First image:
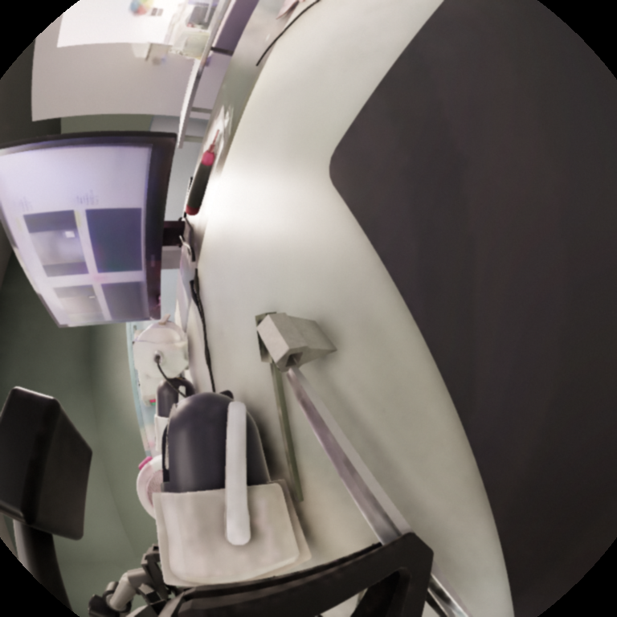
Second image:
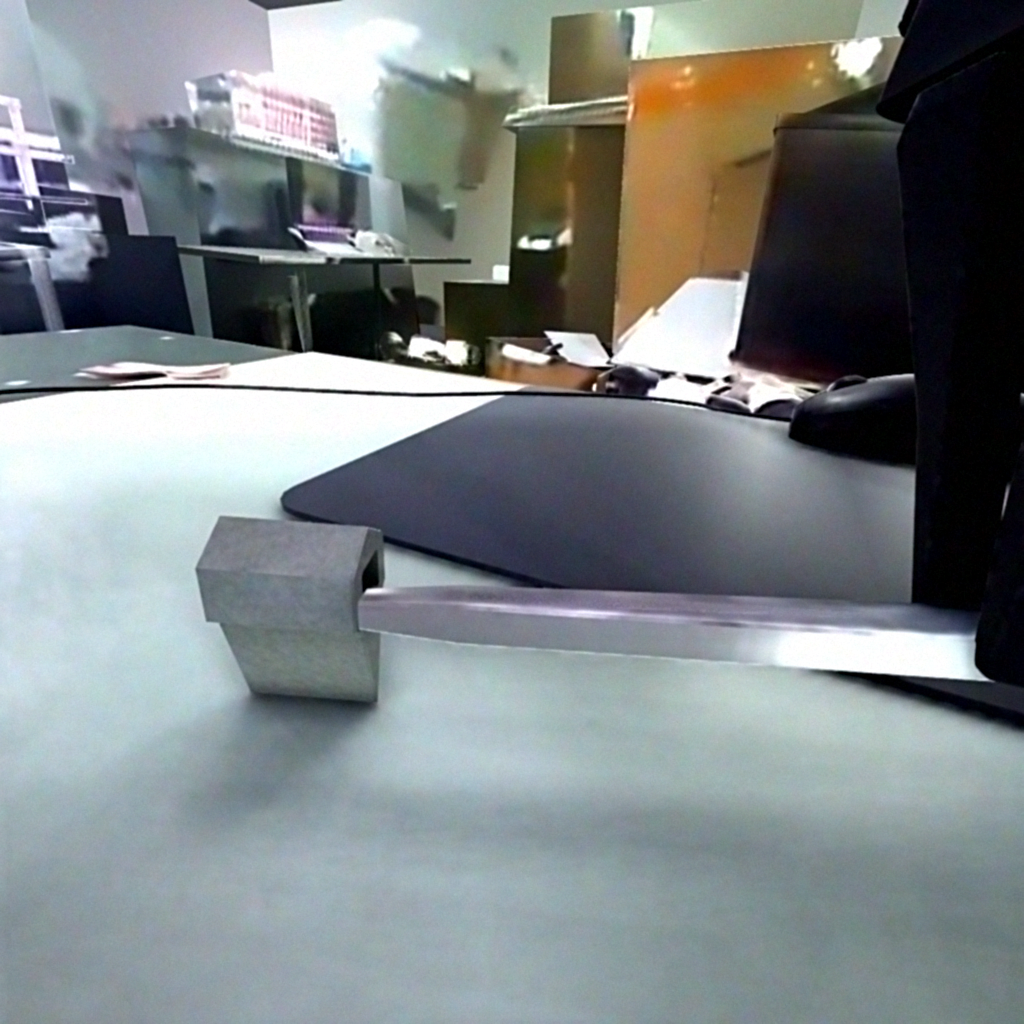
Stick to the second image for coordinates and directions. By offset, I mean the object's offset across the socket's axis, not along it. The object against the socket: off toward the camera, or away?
toward the camera
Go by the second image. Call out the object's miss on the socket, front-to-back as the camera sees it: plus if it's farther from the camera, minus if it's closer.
-6.2 mm
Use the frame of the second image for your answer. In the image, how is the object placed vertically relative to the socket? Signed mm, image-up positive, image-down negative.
-4.9 mm
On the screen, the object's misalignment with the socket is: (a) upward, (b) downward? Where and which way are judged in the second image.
(b) downward
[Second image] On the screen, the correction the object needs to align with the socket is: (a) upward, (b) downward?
(a) upward
